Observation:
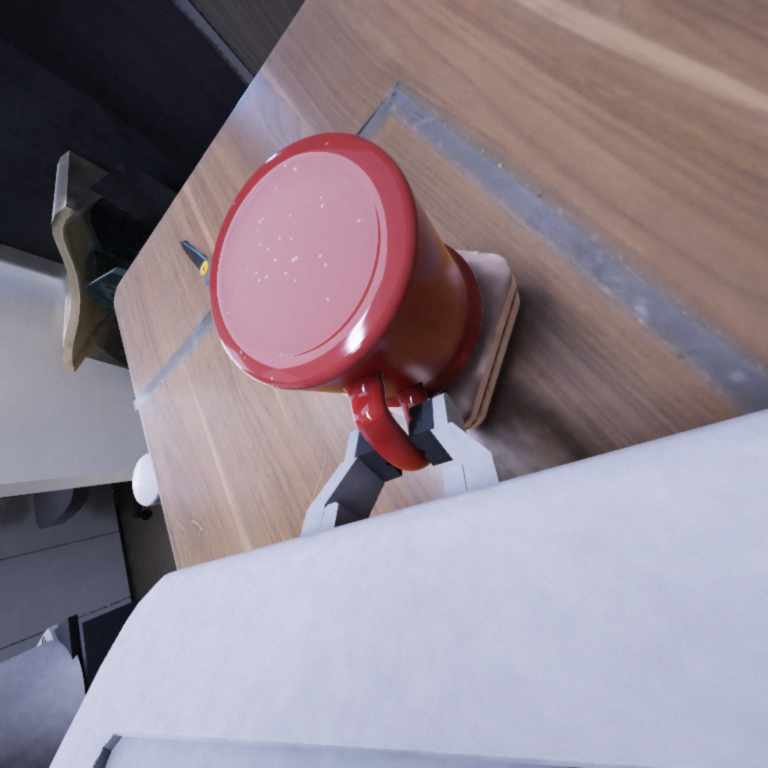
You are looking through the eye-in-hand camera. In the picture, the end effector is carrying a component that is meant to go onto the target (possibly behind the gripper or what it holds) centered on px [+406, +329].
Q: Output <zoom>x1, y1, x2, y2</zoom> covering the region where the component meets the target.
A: <zoom>190, 100, 610, 520</zoom>
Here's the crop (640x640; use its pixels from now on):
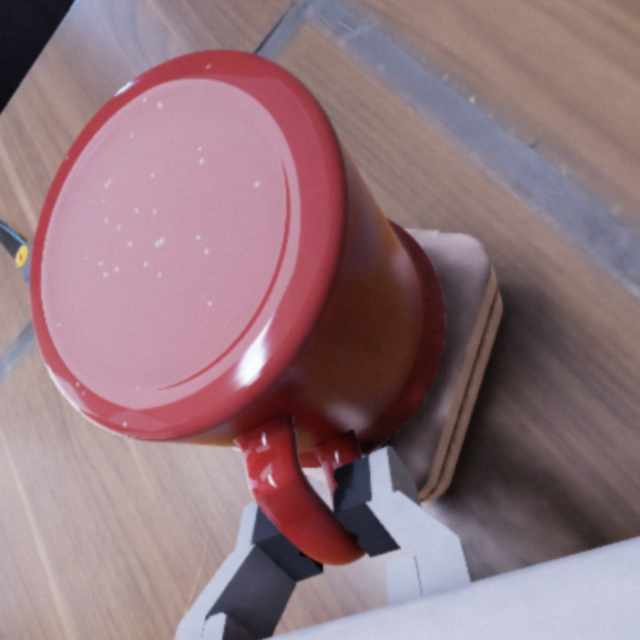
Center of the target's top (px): (329, 349)
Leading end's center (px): (310, 337)
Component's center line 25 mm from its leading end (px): (278, 317)
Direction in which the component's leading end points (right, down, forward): [0.43, 0.06, 0.90]
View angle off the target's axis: 30 degrees
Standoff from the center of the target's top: 15.3 mm
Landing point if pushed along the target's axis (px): (328, 349)
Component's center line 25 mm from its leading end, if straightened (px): (274, 313)
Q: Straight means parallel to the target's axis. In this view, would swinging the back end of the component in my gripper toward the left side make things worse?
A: No
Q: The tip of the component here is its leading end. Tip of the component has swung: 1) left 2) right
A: 1
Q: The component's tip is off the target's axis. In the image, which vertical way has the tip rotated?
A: Up
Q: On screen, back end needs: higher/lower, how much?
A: Higher, 3°
